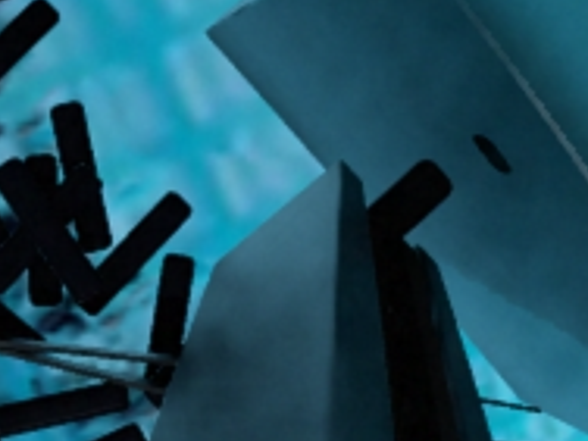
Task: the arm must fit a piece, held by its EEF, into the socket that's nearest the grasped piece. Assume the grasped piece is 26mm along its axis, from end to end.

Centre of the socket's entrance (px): (492, 154)
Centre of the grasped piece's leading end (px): (442, 170)
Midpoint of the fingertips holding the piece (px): (325, 269)
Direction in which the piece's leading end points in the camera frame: [0.73, -0.67, -0.15]
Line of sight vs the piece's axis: 86°
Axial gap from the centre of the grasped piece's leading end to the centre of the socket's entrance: 5.6 mm
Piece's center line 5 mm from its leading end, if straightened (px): (413, 200)
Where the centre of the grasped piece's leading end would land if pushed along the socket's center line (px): (474, 138)
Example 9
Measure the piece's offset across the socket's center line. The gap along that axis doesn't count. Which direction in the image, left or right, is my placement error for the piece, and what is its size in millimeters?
Left, 2.8 mm
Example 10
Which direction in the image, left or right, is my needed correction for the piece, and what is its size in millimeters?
Right, 2.8 mm
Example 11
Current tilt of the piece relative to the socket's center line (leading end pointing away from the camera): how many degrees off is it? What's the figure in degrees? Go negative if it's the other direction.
-15
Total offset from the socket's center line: 2.8 mm
